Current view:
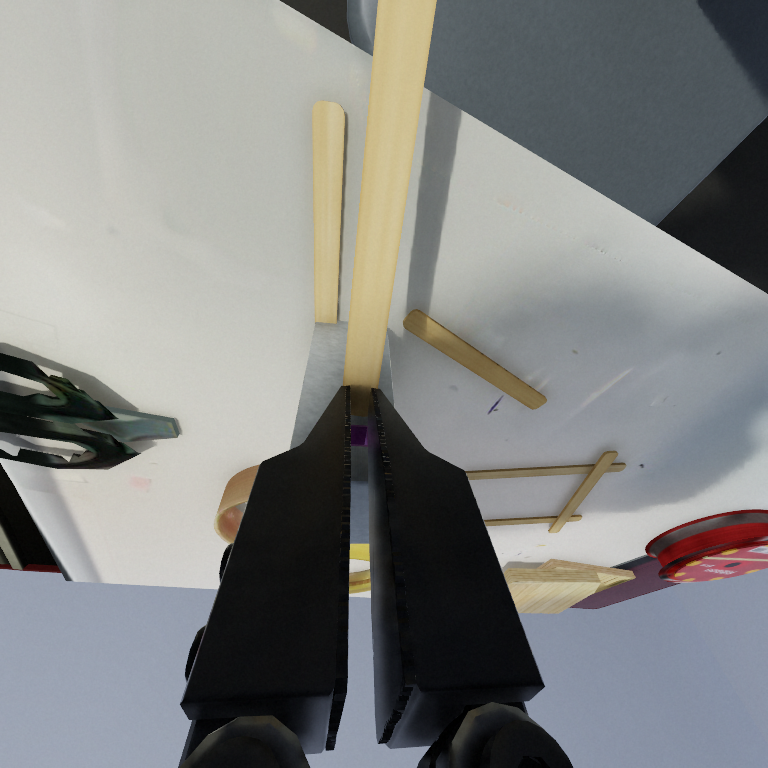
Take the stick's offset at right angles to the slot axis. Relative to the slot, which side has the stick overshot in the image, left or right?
Right

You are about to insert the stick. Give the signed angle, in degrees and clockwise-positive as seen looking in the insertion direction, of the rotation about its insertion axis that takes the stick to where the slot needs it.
-7.2°

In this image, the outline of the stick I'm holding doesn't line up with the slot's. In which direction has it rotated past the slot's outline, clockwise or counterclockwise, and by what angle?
Clockwise, 7.2°.

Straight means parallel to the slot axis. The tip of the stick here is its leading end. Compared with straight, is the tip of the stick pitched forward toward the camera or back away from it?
The tip is pitched forward toward the camera.

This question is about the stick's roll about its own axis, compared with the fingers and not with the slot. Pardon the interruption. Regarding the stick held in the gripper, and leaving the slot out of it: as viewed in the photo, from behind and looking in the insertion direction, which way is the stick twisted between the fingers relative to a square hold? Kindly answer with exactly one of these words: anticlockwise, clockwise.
clockwise
